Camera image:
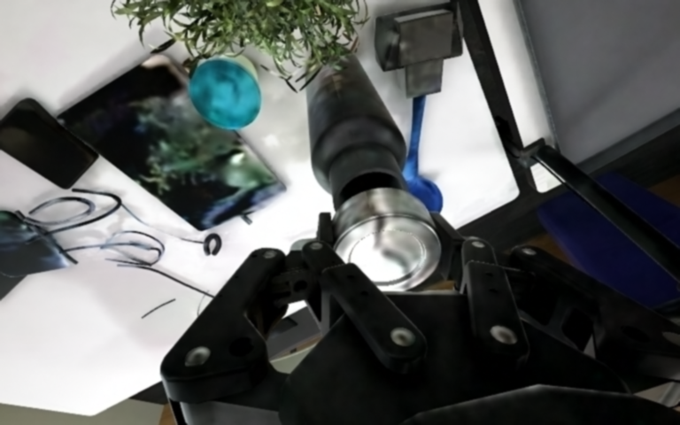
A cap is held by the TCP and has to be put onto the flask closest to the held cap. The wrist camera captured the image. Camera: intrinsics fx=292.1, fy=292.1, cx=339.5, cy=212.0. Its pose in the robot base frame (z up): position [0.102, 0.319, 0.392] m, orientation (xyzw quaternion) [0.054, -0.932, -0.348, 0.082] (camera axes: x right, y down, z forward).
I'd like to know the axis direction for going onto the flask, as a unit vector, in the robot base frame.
[0.00, 0.00, -1.00]

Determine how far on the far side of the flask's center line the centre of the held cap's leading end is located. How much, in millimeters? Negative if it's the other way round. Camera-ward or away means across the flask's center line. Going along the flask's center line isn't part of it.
-0.3

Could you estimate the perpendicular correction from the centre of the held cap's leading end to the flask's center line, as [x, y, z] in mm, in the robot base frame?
[-0.7, 0.0, 0.0]

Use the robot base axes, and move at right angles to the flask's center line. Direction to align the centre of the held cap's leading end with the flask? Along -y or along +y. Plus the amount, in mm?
0.0 mm

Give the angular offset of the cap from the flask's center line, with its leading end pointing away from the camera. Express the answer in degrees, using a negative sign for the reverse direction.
7

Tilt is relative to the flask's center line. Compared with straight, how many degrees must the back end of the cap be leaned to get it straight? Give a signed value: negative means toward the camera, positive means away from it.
+7°

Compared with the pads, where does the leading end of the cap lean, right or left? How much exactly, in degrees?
0°

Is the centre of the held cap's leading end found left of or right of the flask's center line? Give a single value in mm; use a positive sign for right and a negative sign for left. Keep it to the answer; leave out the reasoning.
-0.6

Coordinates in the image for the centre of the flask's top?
(371, 200)

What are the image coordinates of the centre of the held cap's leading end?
(379, 230)

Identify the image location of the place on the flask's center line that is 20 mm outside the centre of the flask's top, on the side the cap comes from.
(378, 222)

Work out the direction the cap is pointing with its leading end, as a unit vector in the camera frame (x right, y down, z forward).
[-0.05, -0.58, 0.81]

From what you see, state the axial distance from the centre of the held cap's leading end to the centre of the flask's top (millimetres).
26.8 mm

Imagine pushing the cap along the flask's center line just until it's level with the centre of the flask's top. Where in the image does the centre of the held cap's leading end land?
(370, 200)
